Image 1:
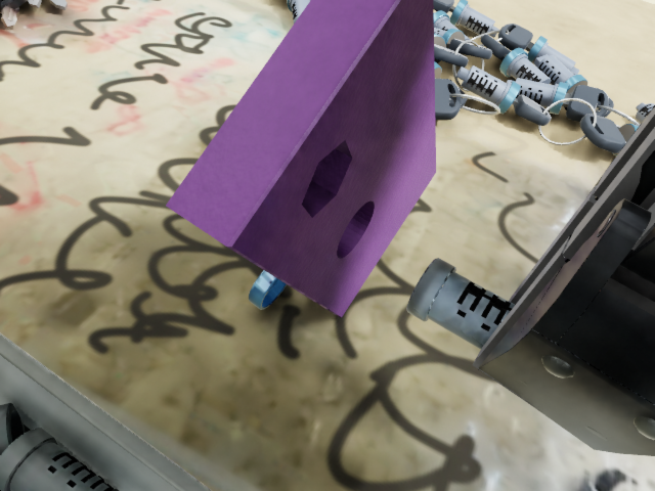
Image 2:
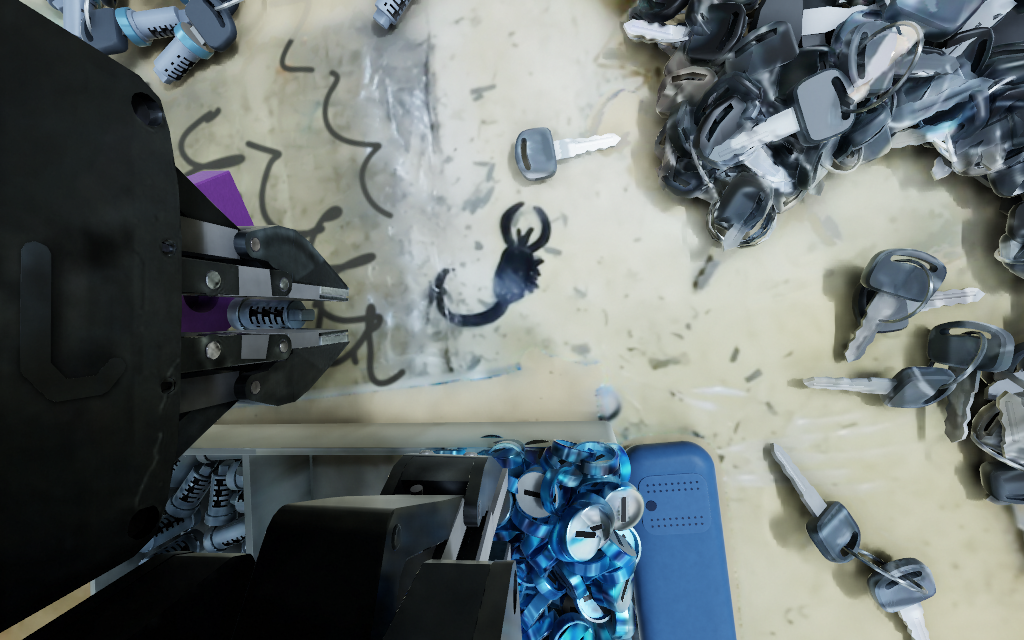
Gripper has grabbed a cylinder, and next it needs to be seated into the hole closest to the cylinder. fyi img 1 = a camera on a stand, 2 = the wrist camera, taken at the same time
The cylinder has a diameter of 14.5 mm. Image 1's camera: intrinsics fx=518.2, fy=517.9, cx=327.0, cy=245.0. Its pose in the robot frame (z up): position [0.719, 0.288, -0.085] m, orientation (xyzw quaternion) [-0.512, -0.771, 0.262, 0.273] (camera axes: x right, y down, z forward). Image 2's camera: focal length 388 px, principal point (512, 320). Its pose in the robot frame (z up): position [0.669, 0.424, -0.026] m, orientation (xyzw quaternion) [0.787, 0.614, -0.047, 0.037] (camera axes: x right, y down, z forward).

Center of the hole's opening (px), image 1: (356, 230)
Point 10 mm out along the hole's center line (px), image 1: (388, 249)
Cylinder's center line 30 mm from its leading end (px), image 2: (306, 315)
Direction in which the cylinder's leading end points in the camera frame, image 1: [-0.82, -0.47, 0.33]
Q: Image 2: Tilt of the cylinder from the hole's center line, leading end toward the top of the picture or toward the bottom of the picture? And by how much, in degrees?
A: 0°
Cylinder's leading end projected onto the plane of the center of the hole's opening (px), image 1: (341, 235)
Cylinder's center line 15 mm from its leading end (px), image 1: (480, 317)
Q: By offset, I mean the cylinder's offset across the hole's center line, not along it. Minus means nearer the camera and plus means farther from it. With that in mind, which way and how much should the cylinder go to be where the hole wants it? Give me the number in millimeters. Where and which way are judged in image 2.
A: +5 mm
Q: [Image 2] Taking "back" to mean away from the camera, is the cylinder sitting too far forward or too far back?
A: too far forward
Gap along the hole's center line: 23 mm
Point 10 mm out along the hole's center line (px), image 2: (222, 293)
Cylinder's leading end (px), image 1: (421, 284)
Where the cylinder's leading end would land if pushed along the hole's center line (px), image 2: (192, 312)
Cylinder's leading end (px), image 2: (241, 313)
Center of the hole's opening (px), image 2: (202, 293)
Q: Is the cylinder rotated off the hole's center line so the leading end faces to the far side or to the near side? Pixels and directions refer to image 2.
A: Far side
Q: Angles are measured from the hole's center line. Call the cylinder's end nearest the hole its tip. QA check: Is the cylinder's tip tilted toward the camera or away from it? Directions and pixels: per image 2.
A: The tip is tilted 2° away from the camera.
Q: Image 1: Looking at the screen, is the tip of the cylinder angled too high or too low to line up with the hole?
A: Too low
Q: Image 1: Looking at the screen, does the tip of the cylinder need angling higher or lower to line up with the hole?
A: Higher
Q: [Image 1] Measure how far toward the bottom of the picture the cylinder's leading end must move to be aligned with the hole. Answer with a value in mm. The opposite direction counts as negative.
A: -3
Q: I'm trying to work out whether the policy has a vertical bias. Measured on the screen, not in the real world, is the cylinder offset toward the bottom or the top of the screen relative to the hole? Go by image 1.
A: Bottom
